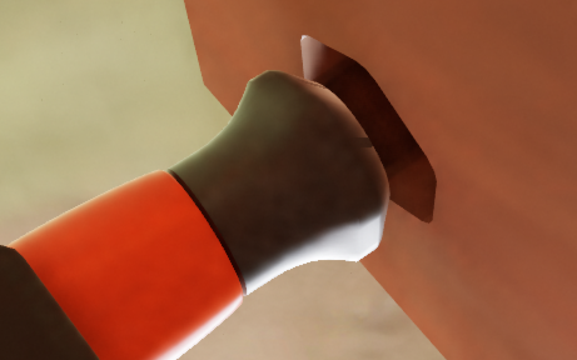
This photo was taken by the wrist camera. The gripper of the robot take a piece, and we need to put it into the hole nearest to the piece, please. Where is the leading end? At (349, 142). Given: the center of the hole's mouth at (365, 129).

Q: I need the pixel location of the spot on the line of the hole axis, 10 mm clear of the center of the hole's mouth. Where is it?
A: (271, 197)

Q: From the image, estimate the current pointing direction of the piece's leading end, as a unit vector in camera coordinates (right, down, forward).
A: [0.83, -0.51, 0.24]

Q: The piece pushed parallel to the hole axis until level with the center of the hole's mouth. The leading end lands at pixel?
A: (365, 130)

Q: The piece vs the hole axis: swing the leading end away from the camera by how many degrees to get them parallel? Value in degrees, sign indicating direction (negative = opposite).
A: 0.0

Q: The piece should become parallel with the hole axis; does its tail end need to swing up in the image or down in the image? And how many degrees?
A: down, 3.1°

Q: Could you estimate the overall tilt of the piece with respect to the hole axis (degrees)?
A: 3.1°
